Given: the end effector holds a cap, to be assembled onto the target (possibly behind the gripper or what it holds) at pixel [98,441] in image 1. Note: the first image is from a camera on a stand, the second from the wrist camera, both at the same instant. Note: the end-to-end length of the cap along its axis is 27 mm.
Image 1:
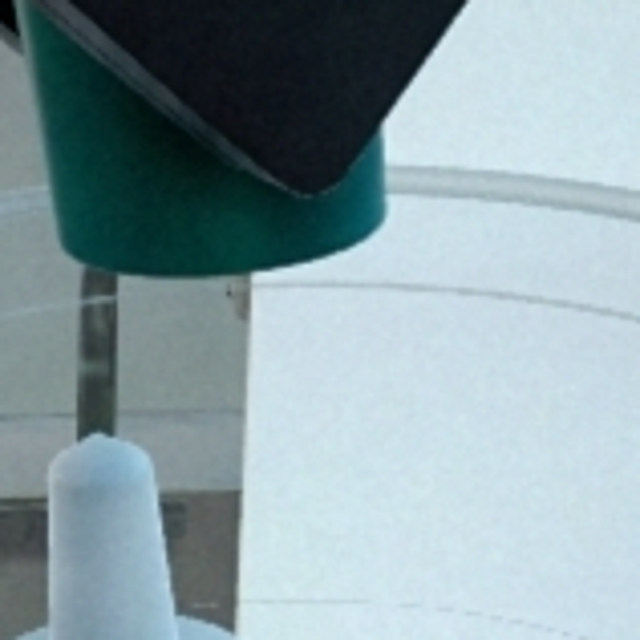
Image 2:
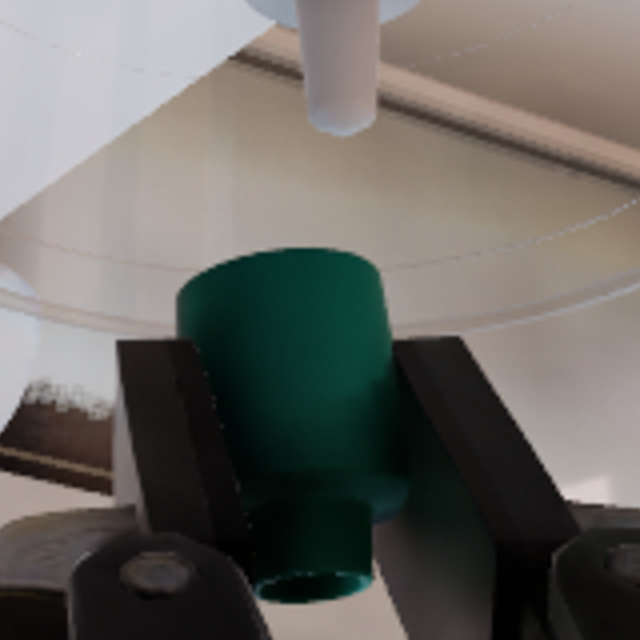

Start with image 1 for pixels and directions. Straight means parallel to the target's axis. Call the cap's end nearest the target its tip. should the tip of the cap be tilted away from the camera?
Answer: yes
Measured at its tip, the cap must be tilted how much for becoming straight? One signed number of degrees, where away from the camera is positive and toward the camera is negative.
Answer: +3°
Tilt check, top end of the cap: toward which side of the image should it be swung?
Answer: Right
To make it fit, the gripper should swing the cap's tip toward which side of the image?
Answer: Left
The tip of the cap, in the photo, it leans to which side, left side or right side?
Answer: right
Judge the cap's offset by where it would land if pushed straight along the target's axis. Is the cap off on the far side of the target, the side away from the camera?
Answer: No
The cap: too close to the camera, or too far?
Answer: Too close
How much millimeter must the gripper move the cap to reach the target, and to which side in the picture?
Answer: 7.6 mm to the left
